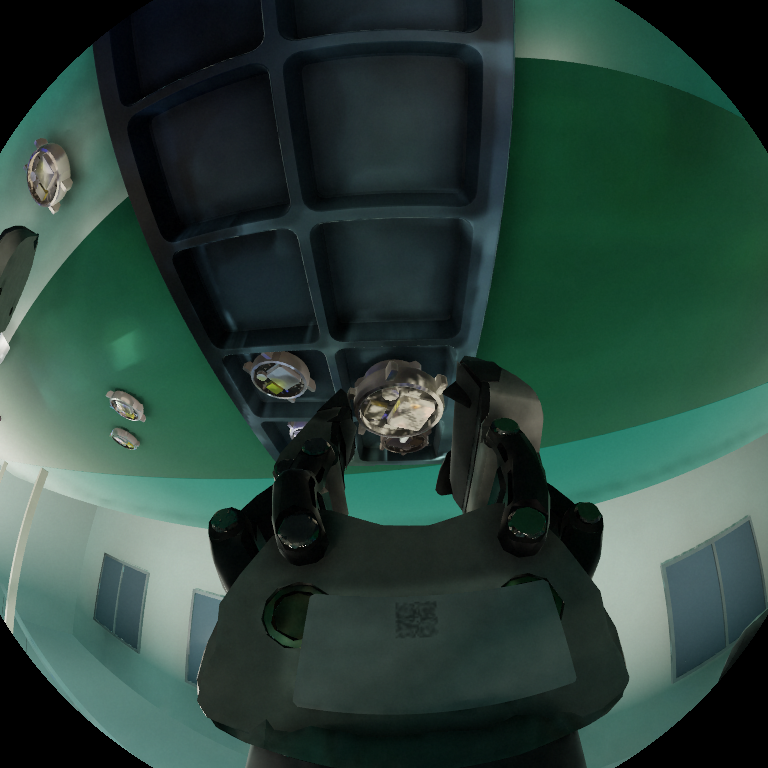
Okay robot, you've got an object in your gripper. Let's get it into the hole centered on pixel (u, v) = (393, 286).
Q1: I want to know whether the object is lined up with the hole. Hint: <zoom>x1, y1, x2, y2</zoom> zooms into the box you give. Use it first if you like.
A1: <zoom>230, 180, 560, 510</zoom>
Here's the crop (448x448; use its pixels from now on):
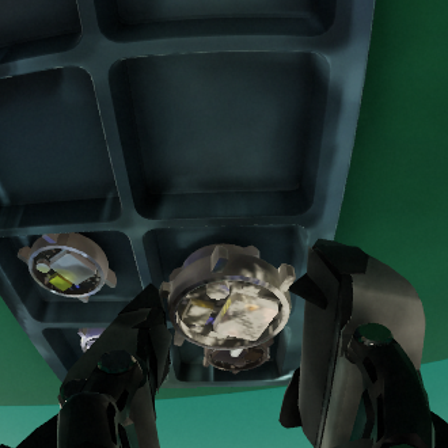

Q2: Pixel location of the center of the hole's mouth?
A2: (221, 143)

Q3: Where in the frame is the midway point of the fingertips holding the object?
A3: (230, 309)

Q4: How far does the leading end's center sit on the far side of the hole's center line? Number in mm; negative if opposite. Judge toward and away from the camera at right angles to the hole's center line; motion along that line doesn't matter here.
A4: +32.9

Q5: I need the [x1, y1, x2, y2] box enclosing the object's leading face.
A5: [171, 250, 286, 327]

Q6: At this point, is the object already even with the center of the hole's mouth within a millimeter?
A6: no

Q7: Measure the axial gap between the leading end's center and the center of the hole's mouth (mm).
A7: 33.3 mm

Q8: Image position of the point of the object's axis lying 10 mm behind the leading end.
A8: (229, 318)

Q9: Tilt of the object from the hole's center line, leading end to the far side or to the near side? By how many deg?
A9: far side, 3 deg

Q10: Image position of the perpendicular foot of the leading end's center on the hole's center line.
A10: (224, 212)

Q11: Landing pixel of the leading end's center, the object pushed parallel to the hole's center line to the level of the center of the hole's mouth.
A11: (226, 220)

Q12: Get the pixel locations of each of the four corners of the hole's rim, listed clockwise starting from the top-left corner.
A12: (105, 60), (330, 52), (310, 215), (138, 220)
